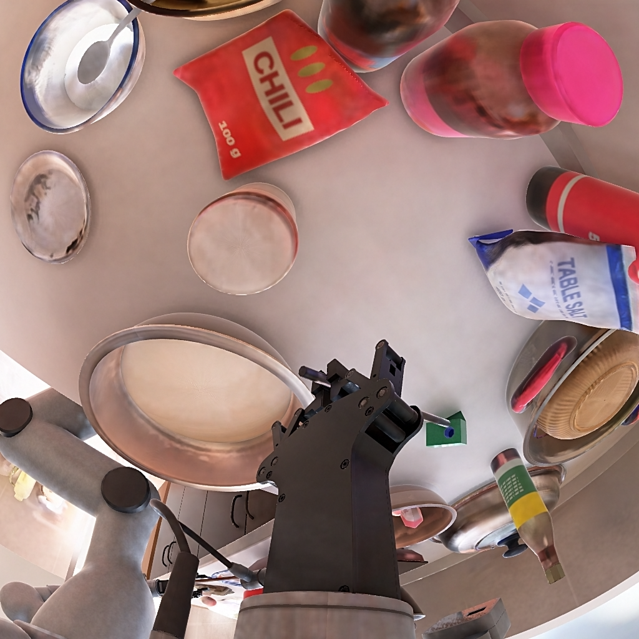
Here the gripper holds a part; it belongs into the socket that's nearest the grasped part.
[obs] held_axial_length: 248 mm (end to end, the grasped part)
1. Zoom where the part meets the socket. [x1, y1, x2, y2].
[380, 370, 480, 470]
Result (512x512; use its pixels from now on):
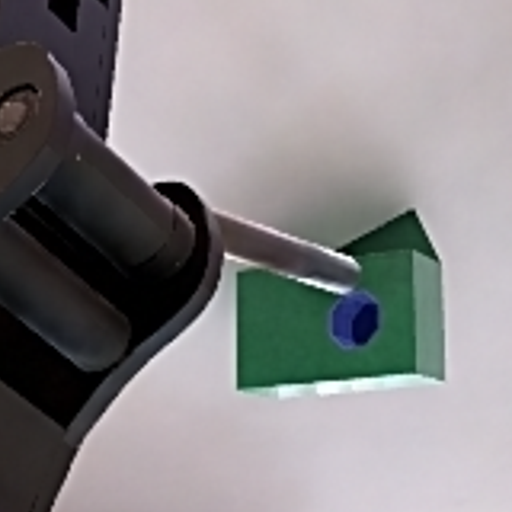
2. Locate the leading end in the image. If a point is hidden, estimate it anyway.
(346, 275)
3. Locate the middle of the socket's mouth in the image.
(354, 319)
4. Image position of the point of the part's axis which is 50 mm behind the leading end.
(269, 249)
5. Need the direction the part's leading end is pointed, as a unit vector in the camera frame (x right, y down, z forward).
[0.64, 0.37, 0.67]
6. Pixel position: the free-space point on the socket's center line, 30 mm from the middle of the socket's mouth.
(313, 304)
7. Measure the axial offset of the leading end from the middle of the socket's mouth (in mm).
15 mm
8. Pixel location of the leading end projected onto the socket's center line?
(334, 312)
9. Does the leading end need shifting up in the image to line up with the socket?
no
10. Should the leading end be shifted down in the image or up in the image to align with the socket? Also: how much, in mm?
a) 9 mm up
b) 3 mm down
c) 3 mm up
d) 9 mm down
d
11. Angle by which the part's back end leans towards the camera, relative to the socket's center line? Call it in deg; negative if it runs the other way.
0
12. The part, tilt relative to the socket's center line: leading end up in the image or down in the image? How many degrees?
up, 2°
